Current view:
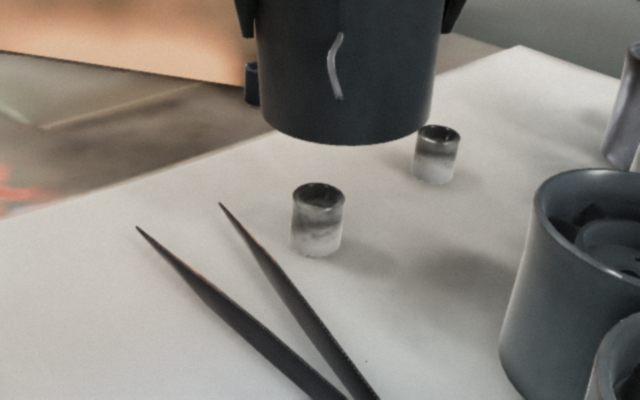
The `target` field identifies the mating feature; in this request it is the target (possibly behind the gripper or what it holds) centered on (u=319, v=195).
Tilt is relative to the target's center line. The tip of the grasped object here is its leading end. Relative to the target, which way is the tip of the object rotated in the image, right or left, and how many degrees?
Right, 4 degrees
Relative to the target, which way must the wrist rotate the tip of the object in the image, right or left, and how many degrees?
Left, 4 degrees
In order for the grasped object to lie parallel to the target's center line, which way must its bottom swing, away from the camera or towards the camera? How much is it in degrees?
Towards, 1 deg
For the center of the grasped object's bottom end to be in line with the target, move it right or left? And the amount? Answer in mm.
Left, 5.4 mm
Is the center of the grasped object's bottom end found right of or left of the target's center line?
Right
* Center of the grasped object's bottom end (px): [345, 107]
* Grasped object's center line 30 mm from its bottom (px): [348, 10]
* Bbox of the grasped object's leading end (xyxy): [261, 77, 430, 146]
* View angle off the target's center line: 59 deg
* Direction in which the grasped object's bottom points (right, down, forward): [-0.01, 0.85, 0.53]
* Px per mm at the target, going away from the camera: 1.5
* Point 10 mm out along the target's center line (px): [321, 169]
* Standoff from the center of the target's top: 32.2 mm
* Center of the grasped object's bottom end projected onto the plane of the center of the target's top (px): [335, 196]
